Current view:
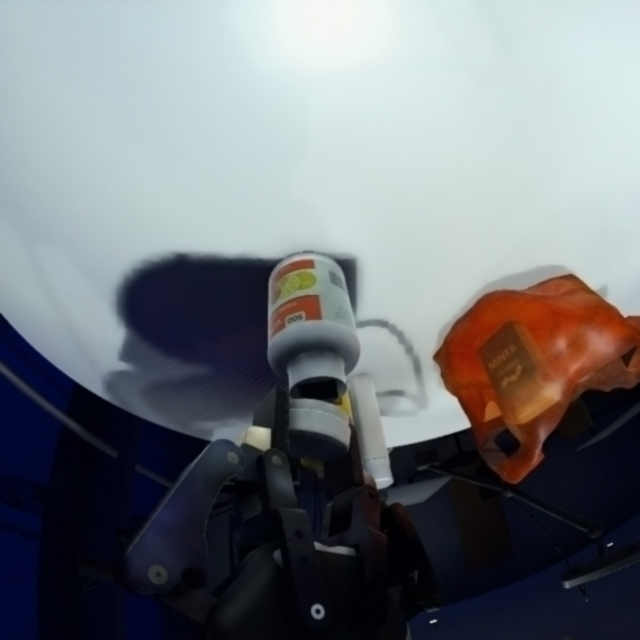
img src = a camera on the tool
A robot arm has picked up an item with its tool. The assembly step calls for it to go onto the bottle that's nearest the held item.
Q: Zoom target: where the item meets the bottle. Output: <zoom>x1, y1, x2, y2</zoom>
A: <zoom>210, 350, 350, 490</zoom>
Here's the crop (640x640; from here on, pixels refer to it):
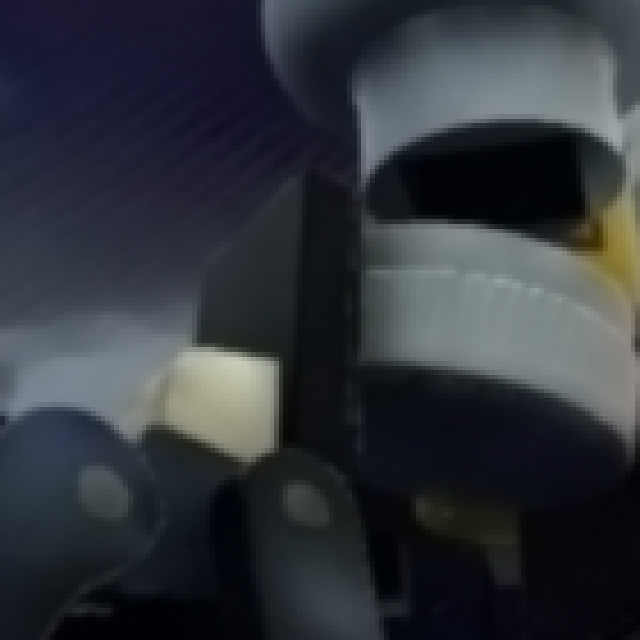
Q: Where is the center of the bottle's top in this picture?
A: (495, 190)
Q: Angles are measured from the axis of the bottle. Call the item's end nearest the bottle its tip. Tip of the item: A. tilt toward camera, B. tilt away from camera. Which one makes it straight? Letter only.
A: A
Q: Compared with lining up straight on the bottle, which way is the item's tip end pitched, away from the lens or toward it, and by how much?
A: Away from the lens, 3°
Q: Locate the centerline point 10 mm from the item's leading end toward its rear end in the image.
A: (458, 387)
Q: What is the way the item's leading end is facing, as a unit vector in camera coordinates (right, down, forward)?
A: [0.14, -0.70, 0.70]
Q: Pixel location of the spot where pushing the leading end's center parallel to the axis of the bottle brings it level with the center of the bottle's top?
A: (458, 171)
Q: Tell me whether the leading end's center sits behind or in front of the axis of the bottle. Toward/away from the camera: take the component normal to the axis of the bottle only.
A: in front
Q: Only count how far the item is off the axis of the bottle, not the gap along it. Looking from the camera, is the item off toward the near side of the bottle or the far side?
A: Near side
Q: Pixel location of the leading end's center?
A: (471, 308)
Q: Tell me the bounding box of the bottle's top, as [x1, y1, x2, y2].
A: [362, 119, 626, 251]
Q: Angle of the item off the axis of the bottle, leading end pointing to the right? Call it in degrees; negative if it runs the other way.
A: +13
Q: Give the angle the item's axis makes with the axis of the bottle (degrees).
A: 14
